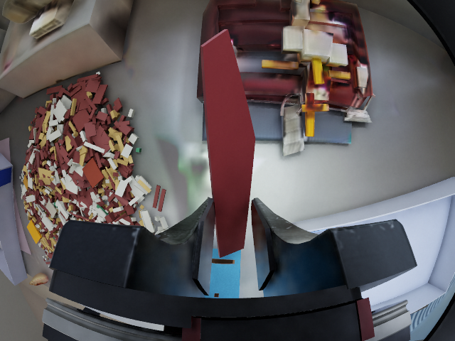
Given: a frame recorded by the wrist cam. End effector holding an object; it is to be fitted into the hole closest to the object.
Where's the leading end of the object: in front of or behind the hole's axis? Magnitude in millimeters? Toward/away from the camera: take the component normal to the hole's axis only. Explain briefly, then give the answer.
Leading end at (231, 251), hole at (220, 261)
Gap along the axis ≈ 27.7 mm
Pushed straight in, it lands at (231, 264)
Its miss has a component of 3.5 px toward the viewer
Scale that way ≈ 0.73 px/mm
Offset = 3.5 / 0.73 = 4.8 mm
So: In front, 4.8 mm
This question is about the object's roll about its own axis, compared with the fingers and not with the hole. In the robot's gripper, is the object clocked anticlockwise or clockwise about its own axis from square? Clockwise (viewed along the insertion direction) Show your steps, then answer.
Across its leading end, its midline runs from (219, 256) to (243, 246)
Square in the fingers, that would run from (218, 251) to (244, 251)
So it's rolled about 24° anticlockwise
So: Anticlockwise
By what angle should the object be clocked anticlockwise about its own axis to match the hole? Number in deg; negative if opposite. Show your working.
Across its leading end, its midline runs from (219, 256) to (243, 246)
Matched to the hole, that would run from (218, 251) to (244, 252)
So it's rolled about 28° anticlockwise
So: -28
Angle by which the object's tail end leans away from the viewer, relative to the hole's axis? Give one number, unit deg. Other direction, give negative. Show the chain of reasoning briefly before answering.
If it were straight, the object would be seen about 33° from end-on
It's seen about 26° from end-on
Its tail end leans 33 - 26 = 7° toward the viewer, so its leading end points away from the viewer
So: -7
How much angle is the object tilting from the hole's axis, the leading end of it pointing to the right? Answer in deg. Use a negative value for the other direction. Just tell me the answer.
1
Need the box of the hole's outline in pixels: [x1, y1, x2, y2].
[207, 258, 232, 263]
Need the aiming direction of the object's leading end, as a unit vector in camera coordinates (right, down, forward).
[0.02, 0.76, 0.65]
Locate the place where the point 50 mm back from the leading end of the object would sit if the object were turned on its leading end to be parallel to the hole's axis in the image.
(231, 220)
